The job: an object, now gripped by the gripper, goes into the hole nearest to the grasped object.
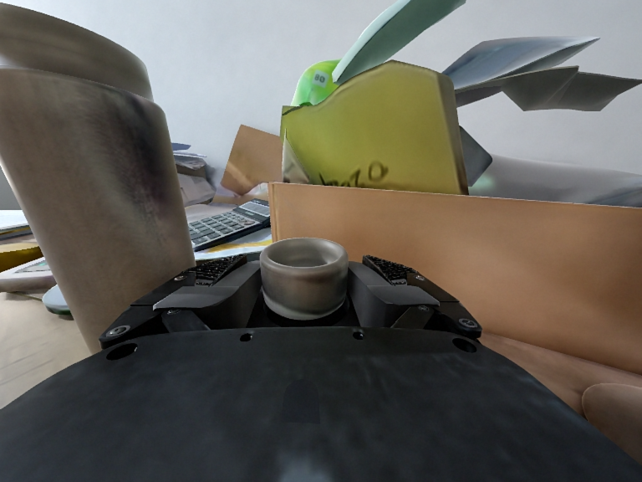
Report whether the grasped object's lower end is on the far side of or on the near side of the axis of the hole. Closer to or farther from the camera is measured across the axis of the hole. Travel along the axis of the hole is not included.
far side

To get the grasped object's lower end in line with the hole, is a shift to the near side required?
yes

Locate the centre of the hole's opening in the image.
(306, 299)

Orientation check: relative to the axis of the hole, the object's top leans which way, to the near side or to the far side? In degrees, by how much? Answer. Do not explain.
0.4° to the near side

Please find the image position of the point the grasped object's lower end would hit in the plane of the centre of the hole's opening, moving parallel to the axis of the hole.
(305, 295)

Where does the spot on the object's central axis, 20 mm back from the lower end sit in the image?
(305, 270)

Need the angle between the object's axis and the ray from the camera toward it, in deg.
55.6

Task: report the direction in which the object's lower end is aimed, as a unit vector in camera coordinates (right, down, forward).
[-0.02, 0.94, 0.33]

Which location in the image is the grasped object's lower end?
(305, 293)

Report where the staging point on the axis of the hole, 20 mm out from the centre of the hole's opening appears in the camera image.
(306, 275)

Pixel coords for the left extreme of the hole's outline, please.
(263, 300)

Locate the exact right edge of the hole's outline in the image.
(348, 298)
